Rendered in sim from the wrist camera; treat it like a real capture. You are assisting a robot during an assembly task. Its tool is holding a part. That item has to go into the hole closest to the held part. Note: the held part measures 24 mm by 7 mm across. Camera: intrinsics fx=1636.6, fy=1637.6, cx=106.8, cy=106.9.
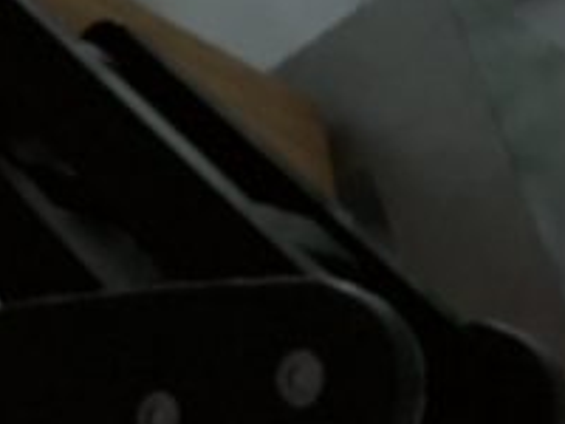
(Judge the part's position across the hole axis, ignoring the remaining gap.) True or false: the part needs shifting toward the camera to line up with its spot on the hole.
True

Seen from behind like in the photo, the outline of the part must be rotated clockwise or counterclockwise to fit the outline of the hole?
counterclockwise

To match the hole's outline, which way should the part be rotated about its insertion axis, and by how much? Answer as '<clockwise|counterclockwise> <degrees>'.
counterclockwise 8

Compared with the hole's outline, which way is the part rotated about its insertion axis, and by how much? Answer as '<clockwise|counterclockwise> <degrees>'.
clockwise 8

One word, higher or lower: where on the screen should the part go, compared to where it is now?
lower

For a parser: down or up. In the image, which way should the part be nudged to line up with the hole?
down
